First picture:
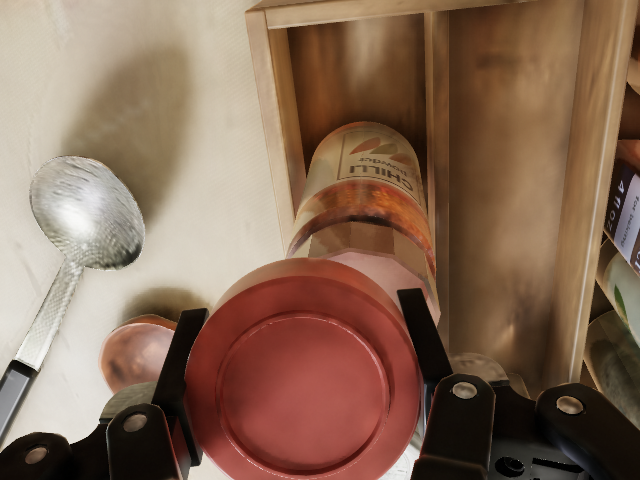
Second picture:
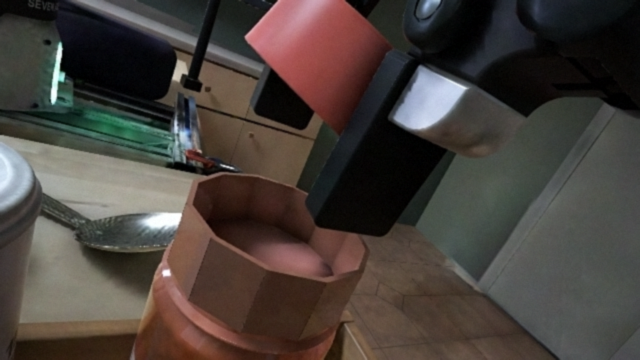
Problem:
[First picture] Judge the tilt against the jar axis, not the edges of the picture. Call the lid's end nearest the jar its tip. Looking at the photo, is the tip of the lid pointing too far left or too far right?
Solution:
It's pointing too far left.
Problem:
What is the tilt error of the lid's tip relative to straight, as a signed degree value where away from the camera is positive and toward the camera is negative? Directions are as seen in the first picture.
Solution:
+22°
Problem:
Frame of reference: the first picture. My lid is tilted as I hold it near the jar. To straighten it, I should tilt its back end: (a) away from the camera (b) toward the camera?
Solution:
a
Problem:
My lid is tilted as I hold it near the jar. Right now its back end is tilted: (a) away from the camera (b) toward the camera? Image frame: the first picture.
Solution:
b
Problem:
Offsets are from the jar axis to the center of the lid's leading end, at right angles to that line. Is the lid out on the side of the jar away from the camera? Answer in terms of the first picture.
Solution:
No
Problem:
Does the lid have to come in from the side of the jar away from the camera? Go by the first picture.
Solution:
No
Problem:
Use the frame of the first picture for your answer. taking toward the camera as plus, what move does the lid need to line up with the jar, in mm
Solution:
-3.8 mm
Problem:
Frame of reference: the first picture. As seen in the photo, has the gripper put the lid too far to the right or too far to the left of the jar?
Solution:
It has put it too far to the left.
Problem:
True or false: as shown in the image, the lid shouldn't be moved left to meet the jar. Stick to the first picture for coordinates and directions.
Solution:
True
